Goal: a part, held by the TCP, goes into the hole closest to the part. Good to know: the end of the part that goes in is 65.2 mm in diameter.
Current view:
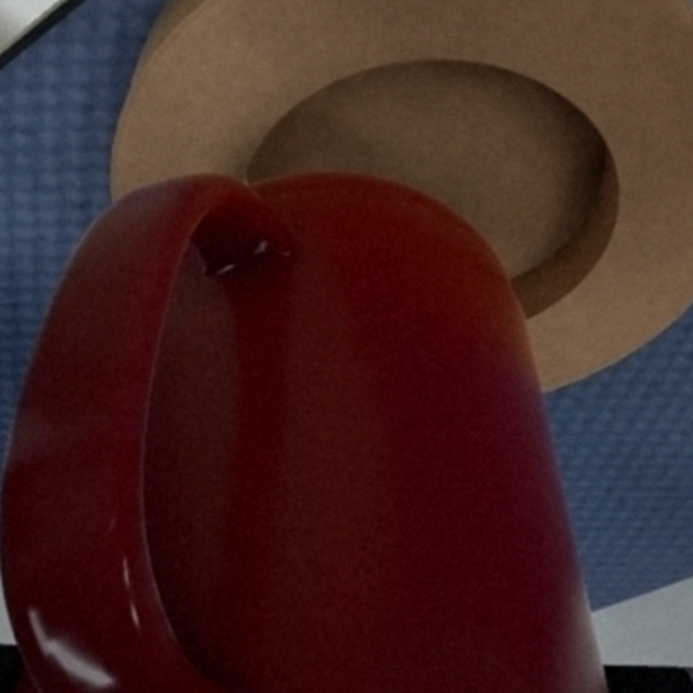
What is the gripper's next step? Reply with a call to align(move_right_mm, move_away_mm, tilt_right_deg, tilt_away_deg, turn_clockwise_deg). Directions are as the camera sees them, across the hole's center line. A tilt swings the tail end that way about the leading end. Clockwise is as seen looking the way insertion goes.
align(17.8, -4.7, 0, 2, 0)
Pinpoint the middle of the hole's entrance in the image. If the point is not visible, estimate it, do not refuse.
(427, 218)
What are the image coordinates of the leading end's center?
(330, 306)
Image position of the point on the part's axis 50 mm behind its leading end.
(319, 583)
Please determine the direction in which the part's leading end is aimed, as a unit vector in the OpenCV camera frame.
[0.02, -0.59, 0.81]
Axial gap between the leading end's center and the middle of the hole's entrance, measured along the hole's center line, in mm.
17.2 mm
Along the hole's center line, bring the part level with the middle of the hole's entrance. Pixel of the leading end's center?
(333, 238)
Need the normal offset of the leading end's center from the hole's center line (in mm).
18.4 mm
